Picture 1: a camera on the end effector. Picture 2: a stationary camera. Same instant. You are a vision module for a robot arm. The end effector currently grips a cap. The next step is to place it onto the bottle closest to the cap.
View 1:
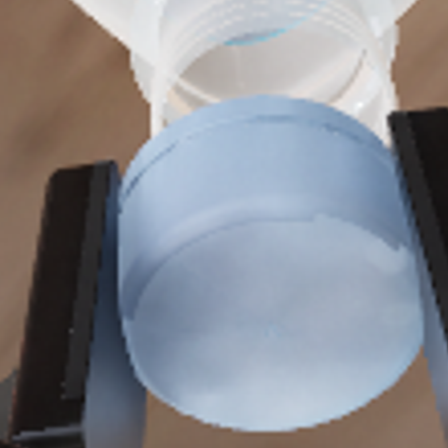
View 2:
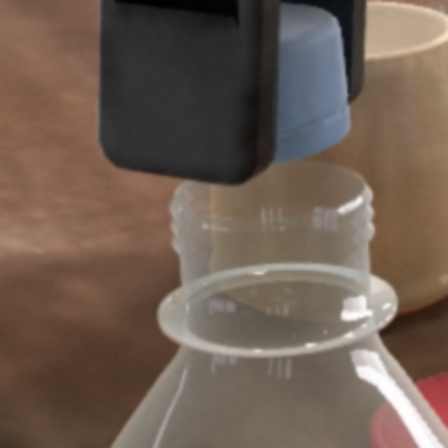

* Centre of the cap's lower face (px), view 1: (261, 210)
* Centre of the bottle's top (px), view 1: (275, 125)
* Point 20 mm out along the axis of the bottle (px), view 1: (294, 257)
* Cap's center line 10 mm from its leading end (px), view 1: (269, 282)
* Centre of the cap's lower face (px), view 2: (235, 139)
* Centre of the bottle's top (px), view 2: (270, 192)
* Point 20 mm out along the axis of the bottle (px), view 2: (261, 45)
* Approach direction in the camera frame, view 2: [0.03, 0.95, 0.31]
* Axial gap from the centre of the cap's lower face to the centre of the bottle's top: 6.0 mm
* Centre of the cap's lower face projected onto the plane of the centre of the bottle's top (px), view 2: (238, 182)
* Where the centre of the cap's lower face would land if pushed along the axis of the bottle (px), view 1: (256, 172)
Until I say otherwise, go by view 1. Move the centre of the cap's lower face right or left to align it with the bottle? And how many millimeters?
Right, 2.7 mm
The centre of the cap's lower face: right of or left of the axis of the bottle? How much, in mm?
Left, 2.7 mm
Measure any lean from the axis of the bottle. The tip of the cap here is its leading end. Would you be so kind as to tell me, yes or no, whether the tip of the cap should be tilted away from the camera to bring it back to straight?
Yes
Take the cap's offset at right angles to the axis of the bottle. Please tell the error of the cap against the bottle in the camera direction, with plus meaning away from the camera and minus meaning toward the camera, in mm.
+6.0 mm
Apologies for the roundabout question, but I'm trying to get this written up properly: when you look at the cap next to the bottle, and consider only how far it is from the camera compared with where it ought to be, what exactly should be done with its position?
Move it closer to the camera
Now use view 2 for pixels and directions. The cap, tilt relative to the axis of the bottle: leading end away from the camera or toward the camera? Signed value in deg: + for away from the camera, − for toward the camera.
-1
